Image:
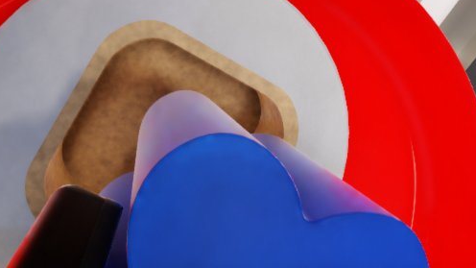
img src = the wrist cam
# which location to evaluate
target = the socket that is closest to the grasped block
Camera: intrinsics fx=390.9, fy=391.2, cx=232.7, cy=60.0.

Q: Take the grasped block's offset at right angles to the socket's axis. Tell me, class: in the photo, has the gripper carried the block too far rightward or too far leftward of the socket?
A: It has carried it too far rightward.

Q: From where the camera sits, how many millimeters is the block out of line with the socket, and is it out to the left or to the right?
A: 3.7 mm, to the right

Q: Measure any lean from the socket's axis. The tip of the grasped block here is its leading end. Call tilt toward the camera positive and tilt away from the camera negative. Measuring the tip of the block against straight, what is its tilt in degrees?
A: -7°

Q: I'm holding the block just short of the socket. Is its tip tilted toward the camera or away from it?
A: Away from the camera.

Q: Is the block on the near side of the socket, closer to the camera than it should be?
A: No
